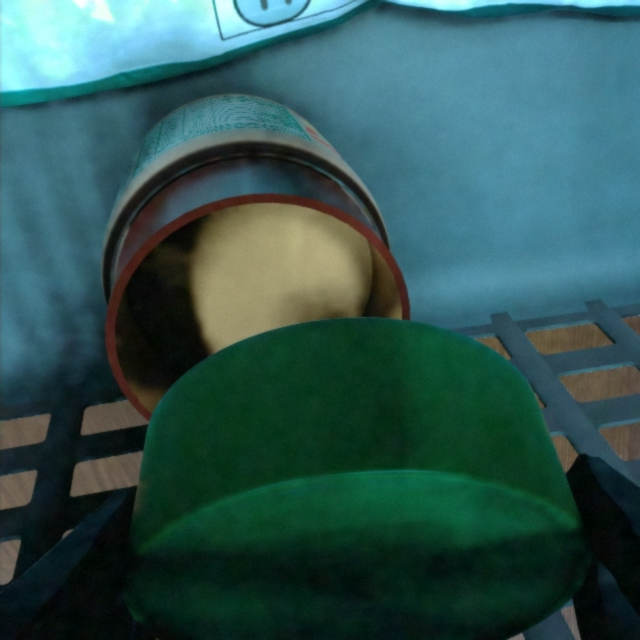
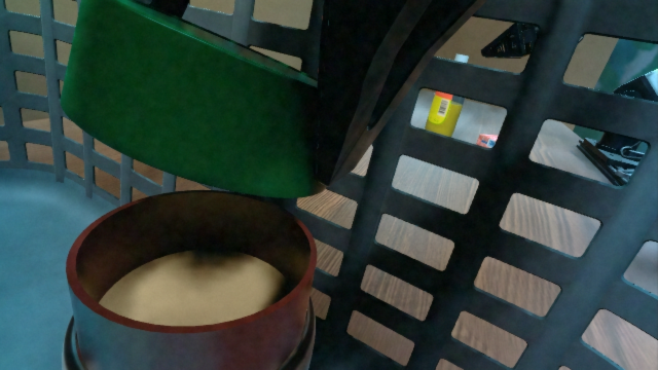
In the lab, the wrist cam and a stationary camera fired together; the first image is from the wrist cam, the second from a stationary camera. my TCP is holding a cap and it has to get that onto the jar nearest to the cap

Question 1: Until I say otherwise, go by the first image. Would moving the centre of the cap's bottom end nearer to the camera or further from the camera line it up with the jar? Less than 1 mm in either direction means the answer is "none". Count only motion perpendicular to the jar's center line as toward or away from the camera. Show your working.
The first image: leading end at (344, 458), jar at (264, 339)
The second image: leading end at (214, 136), jar at (206, 241)
Let g be the gap along the axis, d the offset away from the first image's camera, and s the offset to the right in the first image
s ≈ 8.4 mm
In the first image it looks 22.8 mm out along the axis: 0.54 g + 0.84 d - 0.06 s = 22.8
In the second image it looks 28.2 mm out along the axis: 0.82 g + 0.45 d + 0.37 s = 28.2
Solving: g = 23.8 mm, d = 12.5 mm
So: Nearer
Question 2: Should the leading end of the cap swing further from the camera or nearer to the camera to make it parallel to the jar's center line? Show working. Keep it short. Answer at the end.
Leading end at (344, 458)
20 mm back along its center line: (355, 572)
If it were straight, that would be at (374, 554)
The difference has a component of 16.0 px further from the camera
At about 4.29 px/mm, that's 16.0 / 4.29 = 3.7 mm
Its back end leans asin(3.7 / 20) = 11° that way, so its leading end points nearer to the camera
So: Further
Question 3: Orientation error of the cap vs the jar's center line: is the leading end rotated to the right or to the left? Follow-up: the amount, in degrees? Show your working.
Leading end at (344, 458)
20 mm back along its center line: (355, 572)
If it were straight, that would be at (374, 554)
The difference has a component of 23.5 px to the left
At about 6.82 px/mm, that's 23.5 / 6.82 = 3.4 mm
Its back end leans asin(3.4 / 20) = 10° that way, so its leading end points to the right
So: Right, 10 deg
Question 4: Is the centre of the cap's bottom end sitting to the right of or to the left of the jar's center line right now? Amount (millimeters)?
Right, 8.4 mm
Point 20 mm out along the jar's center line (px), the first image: (278, 403)
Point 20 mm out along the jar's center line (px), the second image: (208, 172)
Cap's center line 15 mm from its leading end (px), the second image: (231, 83)
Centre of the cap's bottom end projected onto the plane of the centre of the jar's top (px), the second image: (211, 212)
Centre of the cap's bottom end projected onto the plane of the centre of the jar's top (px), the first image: (318, 377)
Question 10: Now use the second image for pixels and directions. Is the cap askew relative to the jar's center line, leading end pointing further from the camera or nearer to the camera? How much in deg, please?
Nearer, 2 deg
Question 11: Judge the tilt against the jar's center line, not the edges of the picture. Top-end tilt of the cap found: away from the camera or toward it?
The top end is tilted 2° away from the camera.
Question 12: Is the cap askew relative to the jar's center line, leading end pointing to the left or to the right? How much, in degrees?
Left, 15 deg
